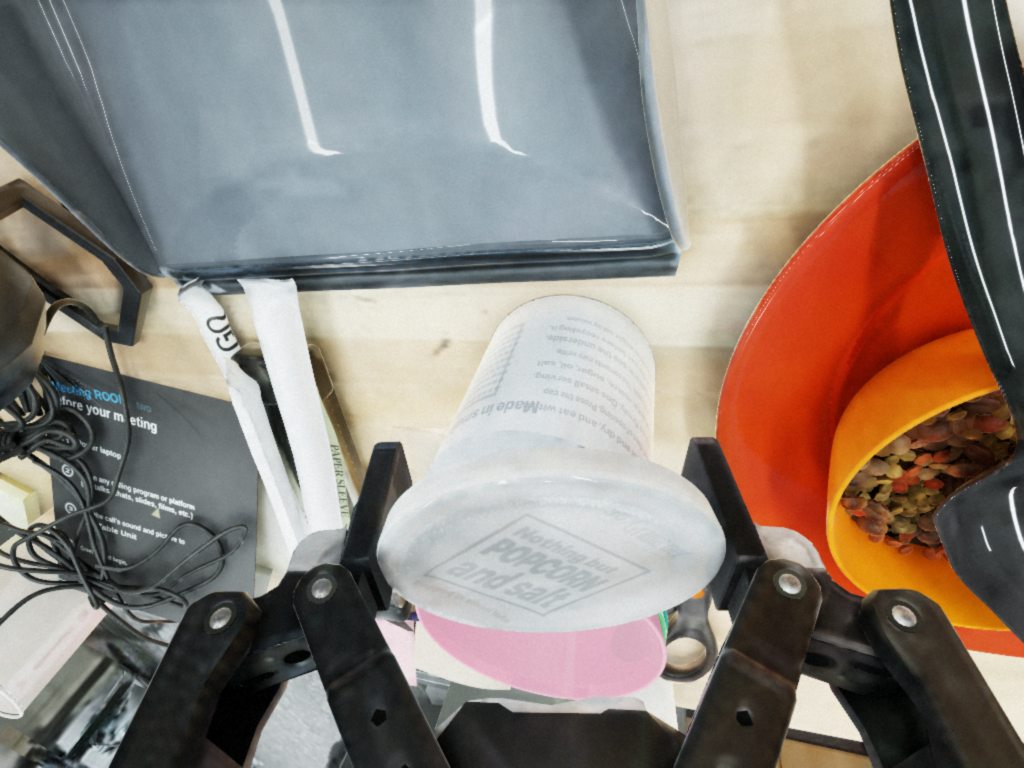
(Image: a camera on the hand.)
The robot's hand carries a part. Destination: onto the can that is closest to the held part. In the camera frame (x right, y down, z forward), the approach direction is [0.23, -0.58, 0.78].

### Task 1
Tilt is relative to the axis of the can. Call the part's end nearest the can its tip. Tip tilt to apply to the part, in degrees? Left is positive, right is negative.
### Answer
-14°
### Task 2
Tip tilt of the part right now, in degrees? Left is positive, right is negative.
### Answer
+14°
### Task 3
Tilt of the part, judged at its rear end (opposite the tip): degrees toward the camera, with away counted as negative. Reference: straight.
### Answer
-9°
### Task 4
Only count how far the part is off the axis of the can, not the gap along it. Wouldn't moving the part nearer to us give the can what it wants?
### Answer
No
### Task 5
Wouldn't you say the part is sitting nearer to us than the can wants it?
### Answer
Yes
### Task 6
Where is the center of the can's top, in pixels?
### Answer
[532, 518]
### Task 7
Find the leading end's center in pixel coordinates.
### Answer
[547, 543]
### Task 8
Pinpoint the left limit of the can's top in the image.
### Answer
[423, 488]
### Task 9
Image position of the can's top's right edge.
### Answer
[647, 550]
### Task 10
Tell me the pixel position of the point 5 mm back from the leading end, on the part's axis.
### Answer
[548, 563]
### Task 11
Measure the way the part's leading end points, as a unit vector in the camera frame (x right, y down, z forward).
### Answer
[0.00, -0.73, 0.69]
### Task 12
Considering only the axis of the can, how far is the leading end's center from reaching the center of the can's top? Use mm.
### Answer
31.8 mm
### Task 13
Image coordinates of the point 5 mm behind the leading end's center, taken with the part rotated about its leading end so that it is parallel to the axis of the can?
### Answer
[543, 561]
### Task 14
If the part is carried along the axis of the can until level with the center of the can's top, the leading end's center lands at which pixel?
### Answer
[567, 452]
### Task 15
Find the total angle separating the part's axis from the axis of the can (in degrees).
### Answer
17
